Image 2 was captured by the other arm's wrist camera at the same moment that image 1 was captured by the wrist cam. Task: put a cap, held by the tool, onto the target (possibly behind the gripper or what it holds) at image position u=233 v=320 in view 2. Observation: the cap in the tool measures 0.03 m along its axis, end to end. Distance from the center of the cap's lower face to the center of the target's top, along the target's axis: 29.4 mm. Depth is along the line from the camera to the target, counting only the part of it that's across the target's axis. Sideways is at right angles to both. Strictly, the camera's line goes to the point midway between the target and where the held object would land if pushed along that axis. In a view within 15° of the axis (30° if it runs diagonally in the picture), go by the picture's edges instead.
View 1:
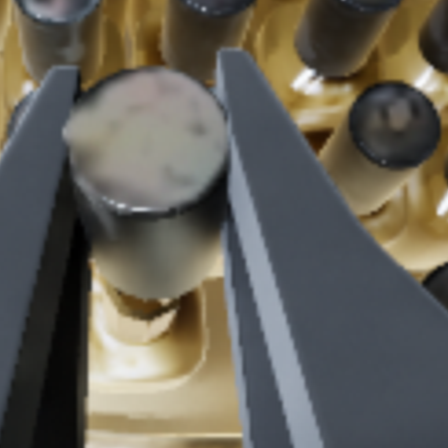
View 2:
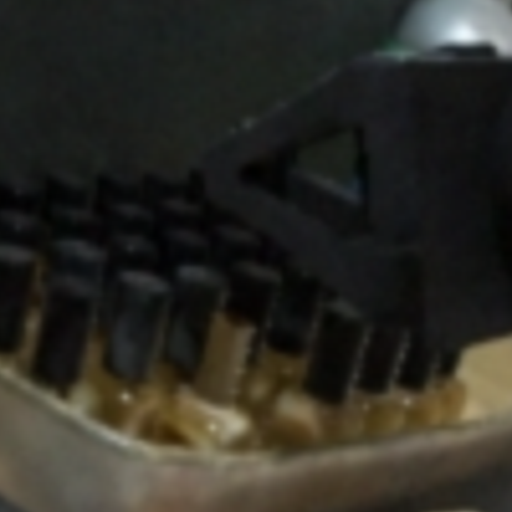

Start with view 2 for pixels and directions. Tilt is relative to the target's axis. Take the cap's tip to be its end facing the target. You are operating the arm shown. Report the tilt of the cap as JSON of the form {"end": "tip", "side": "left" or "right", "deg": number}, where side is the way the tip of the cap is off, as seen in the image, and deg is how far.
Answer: {"end": "tip", "side": "right", "deg": 7}

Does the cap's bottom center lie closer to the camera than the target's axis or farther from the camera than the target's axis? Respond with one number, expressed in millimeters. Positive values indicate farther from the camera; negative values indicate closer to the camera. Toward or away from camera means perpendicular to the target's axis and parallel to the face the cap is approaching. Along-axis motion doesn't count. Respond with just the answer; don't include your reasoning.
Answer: 0.0

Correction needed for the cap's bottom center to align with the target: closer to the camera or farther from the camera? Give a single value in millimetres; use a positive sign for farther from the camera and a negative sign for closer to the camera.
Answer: 0.0
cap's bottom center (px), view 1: (155, 239)
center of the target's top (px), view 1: (144, 284)
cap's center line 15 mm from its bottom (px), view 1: (152, 194)
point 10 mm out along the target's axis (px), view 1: (147, 271)
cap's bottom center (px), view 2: (255, 226)
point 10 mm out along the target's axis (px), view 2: (241, 289)
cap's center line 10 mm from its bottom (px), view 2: (259, 192)
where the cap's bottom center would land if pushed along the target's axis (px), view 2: (233, 320)
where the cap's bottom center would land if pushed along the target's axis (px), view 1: (144, 283)
